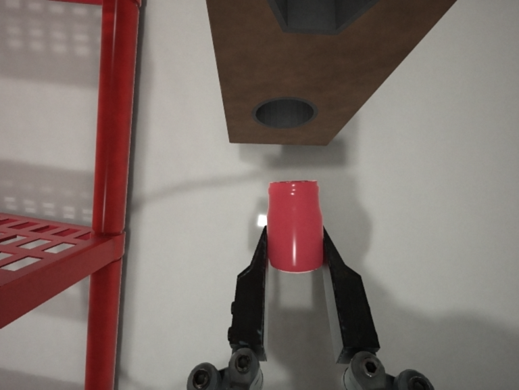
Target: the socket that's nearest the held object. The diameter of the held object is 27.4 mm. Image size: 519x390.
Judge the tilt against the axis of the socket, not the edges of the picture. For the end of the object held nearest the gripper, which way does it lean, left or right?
right
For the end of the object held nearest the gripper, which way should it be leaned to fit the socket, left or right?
left
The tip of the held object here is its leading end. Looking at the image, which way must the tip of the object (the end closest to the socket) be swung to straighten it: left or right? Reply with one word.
right
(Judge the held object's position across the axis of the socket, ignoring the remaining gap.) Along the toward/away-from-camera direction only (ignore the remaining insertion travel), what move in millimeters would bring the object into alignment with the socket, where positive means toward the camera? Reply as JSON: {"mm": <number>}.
{"mm": 3.1}
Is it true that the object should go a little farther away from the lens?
No
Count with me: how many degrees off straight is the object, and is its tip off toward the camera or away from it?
14 degrees, toward the camera.
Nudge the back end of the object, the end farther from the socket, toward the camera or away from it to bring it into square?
Toward the camera
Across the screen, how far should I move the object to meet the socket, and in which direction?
3.9 mm to the left
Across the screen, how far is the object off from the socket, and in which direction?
3.9 mm to the right
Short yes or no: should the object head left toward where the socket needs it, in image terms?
Yes
